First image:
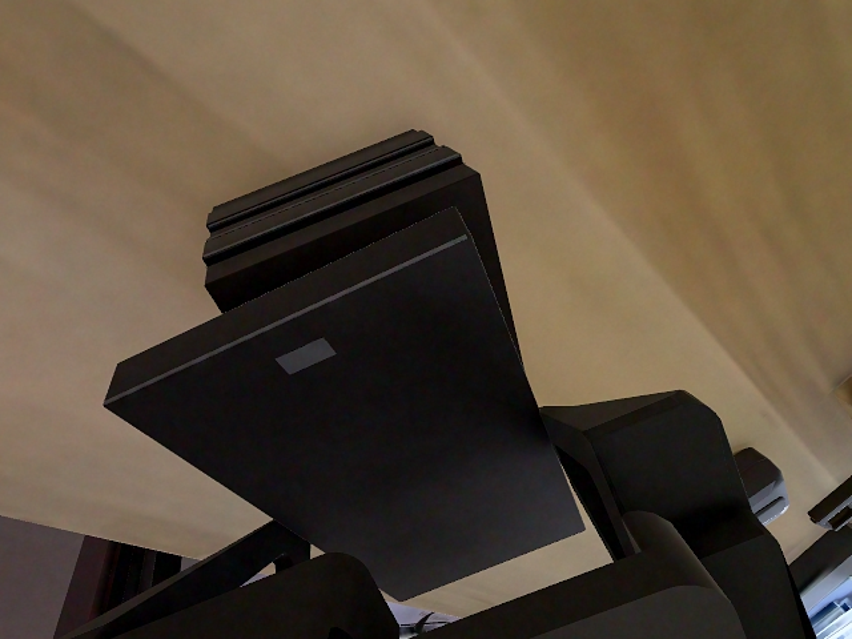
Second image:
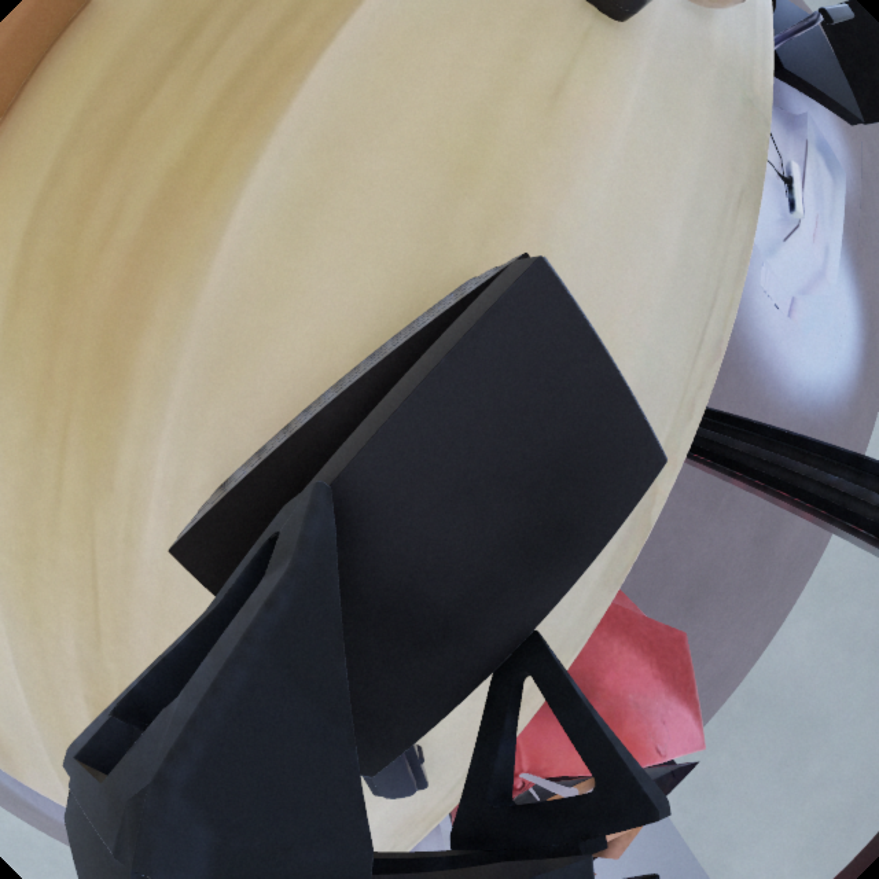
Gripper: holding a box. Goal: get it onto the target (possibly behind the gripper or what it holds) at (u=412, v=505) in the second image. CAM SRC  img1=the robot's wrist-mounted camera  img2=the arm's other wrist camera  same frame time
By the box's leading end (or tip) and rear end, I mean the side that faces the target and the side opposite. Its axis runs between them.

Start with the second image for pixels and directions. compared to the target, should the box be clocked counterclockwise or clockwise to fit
clockwise
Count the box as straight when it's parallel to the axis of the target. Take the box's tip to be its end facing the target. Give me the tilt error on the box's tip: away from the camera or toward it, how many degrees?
Toward the camera, 4°
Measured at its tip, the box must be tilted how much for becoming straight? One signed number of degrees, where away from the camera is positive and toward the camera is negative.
+4°
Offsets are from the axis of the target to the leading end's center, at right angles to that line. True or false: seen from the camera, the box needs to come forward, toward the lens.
True
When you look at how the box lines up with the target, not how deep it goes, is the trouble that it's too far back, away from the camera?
Yes
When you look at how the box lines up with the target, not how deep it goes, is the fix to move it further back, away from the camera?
No
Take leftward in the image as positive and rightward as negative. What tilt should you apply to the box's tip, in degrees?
-11°
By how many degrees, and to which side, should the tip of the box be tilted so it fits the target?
11° to the right
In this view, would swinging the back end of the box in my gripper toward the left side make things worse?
No
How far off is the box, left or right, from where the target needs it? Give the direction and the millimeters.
3.0 mm left
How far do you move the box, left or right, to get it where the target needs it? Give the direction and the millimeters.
3.0 mm right
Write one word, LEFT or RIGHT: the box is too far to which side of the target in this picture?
LEFT
